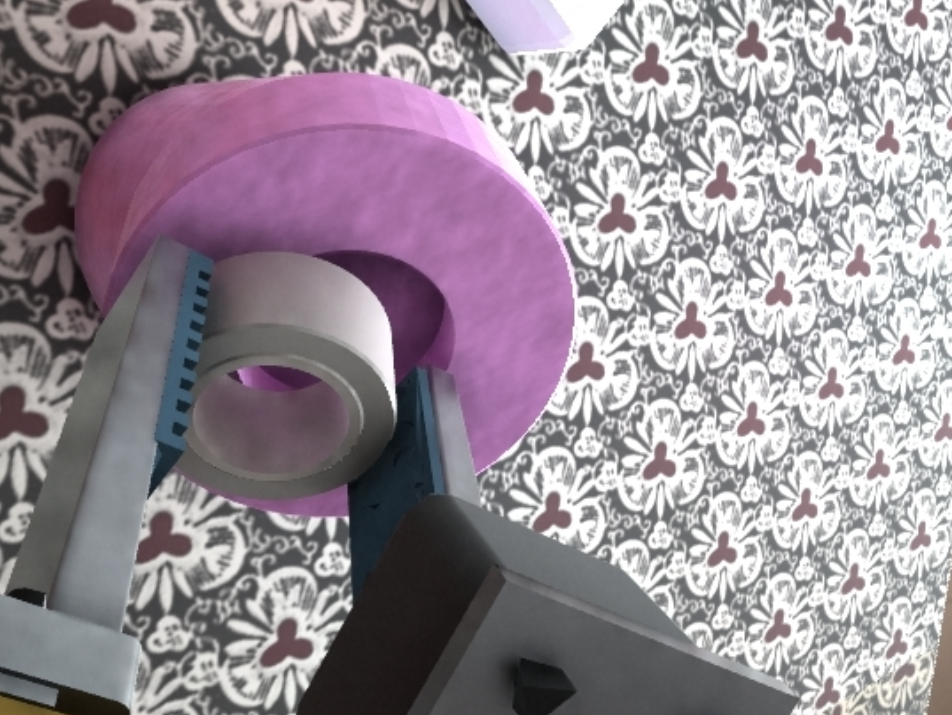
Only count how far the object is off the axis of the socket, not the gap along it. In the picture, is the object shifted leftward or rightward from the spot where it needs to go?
It's shifted leftward.
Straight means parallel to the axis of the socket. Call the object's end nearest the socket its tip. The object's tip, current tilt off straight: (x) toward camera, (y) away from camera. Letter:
x
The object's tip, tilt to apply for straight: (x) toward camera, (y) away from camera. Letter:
y
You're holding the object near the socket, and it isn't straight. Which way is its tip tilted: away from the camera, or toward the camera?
toward
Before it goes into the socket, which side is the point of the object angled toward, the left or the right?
It's angled toward the right.
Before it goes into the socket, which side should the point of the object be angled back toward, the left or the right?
It should be angled back toward the left.
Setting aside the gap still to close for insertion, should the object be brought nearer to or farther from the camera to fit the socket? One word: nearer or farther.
farther
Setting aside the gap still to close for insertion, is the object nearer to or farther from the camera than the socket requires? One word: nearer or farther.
nearer
